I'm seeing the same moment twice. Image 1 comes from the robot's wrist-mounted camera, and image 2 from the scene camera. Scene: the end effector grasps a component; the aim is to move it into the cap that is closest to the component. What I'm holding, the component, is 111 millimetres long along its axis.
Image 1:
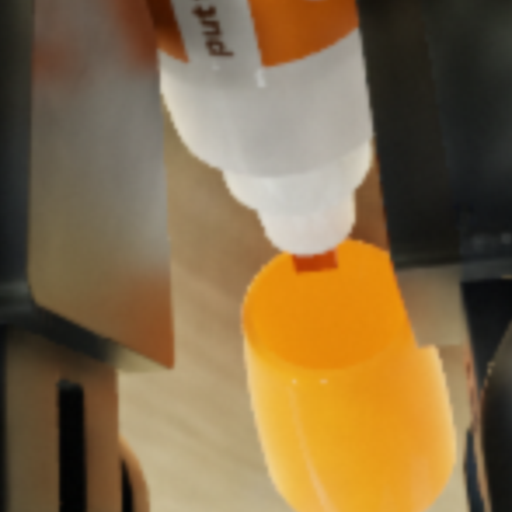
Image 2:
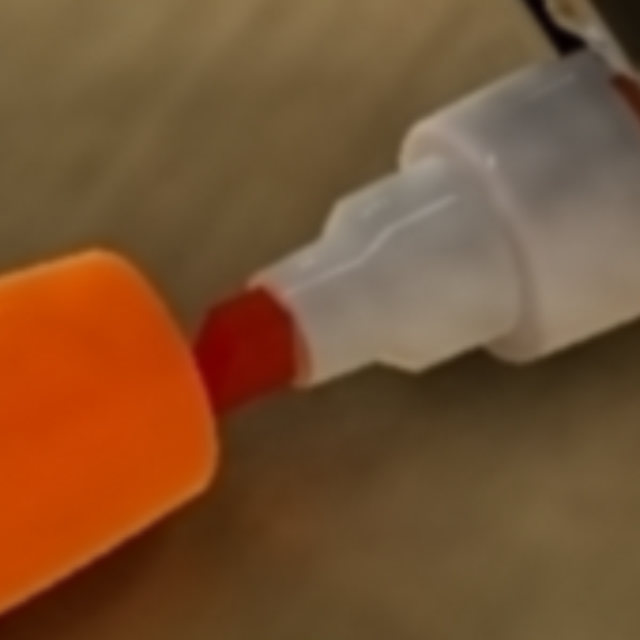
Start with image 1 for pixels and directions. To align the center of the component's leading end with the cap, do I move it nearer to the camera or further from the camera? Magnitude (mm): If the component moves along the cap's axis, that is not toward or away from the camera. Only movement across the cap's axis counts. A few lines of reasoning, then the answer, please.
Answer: Image 1: leading end at (318,256), cap at (328,304)
Image 2: leading end at (190,385), cap at (150,369)
Let g be the gap along the axis, d the offset away from image 1's camera, and s the offset to the right in image 1
s ≈ 0.0 mm
In image 1 it looks 4.0 mm out along the axis: 0.61 g + 0.79 d = 4.0
In image 2 it looks 1.7 mm out along the axis: 0.95 g - 0.25 d + 0.19 s = 1.7
Solving: g = 2.6 mm, d = 3.1 mm
Final answer: 3.1 mm nearer

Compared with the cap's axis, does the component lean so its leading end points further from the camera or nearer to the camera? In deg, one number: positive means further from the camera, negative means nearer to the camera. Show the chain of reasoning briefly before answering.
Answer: If it were straight, the component would be seen about 40° from end-on
It's seen about 39° from end-on
Its back end leans 40 - 39 = 1° nearer to the camera, so its leading end points further from the camera
Final answer: 1
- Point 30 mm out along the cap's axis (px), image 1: (269,26)
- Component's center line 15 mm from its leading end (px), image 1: (291,132)
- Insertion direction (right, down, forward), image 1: [0.22, 0.72, 0.65]
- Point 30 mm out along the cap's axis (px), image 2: (581,174)
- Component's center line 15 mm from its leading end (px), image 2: (409,283)
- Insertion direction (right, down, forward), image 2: [-0.79, 0.37, -0.49]
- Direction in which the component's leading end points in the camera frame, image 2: [-0.79, 0.38, -0.48]
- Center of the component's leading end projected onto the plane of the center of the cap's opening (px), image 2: (151,403)
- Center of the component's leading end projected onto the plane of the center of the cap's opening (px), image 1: (322,276)
